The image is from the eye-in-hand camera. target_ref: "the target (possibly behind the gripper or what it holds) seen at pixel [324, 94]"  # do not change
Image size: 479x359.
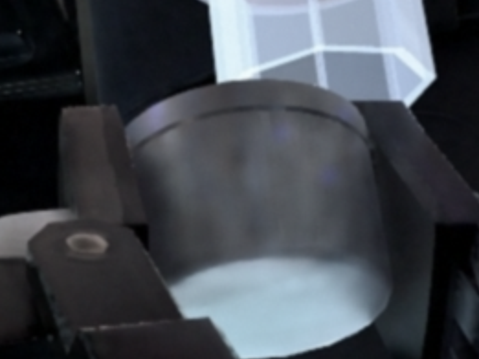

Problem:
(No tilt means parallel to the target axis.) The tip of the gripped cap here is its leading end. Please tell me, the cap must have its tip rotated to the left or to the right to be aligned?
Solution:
To the right.

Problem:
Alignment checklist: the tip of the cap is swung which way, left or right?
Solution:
left

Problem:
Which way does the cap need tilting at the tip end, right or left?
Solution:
Right

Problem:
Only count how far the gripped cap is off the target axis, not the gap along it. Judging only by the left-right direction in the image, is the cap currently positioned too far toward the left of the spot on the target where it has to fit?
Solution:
Yes

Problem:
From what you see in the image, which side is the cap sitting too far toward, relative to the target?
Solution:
The left

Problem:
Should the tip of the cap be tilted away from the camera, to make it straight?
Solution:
No

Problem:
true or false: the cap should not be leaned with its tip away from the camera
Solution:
true

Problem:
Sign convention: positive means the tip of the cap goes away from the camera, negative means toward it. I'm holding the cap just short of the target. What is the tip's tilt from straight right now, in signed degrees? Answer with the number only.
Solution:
8
